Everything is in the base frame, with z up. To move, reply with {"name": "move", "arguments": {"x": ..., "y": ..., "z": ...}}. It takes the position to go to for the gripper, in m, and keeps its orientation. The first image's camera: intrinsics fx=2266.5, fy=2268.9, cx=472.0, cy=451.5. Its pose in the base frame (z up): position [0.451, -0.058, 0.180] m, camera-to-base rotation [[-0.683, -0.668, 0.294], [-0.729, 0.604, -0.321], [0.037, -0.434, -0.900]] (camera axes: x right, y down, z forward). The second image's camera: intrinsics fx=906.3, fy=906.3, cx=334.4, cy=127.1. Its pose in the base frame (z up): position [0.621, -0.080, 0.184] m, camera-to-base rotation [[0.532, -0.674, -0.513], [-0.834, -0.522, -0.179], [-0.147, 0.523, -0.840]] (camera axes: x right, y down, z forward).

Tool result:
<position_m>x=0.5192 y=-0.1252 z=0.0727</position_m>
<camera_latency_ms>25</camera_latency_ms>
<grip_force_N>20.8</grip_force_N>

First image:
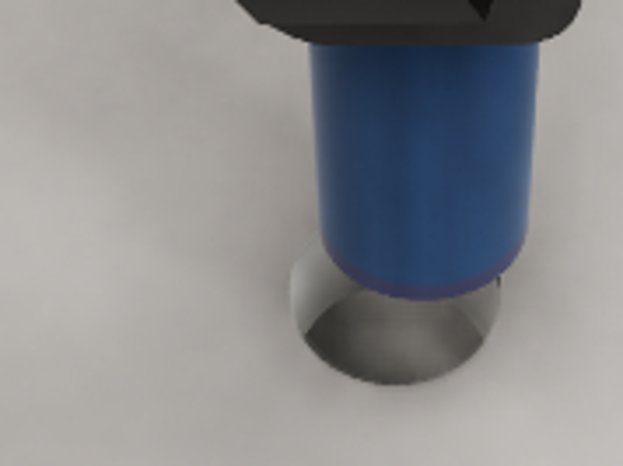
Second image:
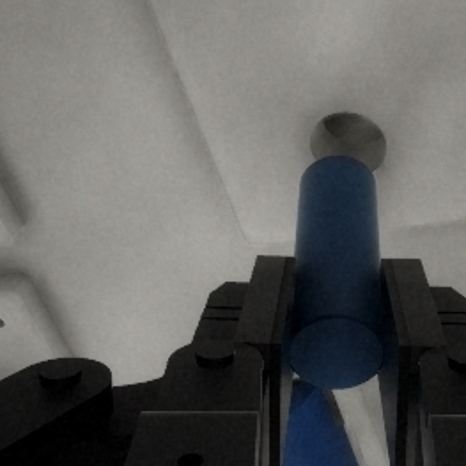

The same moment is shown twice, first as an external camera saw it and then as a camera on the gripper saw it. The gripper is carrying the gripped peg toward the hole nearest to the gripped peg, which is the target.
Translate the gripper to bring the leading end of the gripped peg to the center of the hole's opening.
{"name": "move", "arguments": {"x": 0.5214, "y": -0.1243, "z": 0.0603}}
